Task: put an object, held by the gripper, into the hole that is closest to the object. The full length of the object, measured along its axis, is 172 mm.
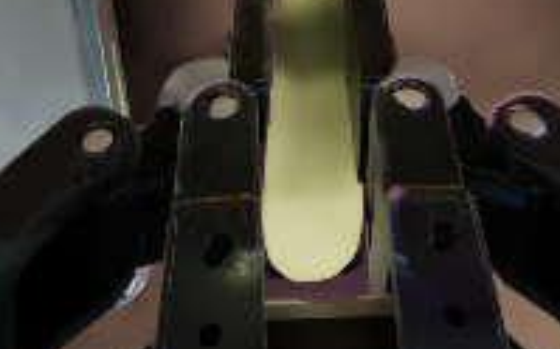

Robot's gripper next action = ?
Shift the object 4 mm further from the camera. Then push it straight in.
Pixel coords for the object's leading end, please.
[312, 277]
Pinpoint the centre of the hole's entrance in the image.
[313, 263]
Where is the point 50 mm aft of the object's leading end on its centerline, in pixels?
[314, 94]
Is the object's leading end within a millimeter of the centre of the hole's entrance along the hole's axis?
Yes
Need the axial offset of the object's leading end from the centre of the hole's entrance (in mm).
0 mm
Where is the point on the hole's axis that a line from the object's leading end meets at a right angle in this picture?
[313, 263]
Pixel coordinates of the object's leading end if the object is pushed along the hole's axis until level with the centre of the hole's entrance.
[312, 278]
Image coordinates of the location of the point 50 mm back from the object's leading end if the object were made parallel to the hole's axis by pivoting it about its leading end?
[313, 95]
